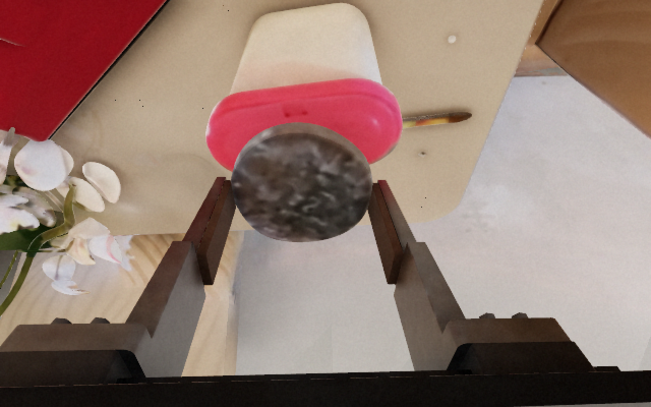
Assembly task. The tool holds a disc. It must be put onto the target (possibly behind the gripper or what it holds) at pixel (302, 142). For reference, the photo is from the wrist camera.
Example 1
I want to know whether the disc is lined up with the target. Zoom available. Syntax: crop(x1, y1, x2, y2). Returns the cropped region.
crop(130, 0, 470, 340)
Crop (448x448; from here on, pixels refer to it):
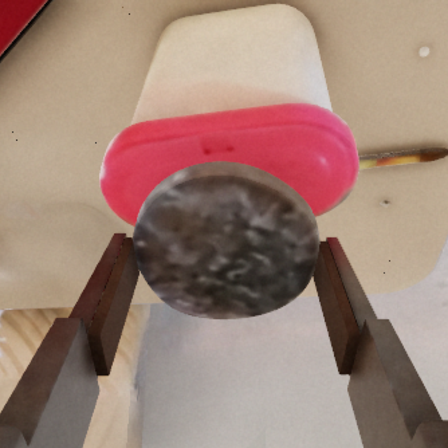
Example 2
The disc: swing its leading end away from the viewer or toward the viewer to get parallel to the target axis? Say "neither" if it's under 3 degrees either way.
Toward
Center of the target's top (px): (226, 187)
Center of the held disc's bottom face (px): (225, 244)
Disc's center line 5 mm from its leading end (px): (225, 254)
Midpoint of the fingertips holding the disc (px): (227, 256)
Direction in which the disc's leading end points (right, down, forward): [-0.04, -0.71, 0.71]
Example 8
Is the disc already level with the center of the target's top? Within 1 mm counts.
No
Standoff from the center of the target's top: 29.9 mm
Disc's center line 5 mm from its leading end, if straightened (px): (225, 255)
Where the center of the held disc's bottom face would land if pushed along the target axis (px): (228, 187)
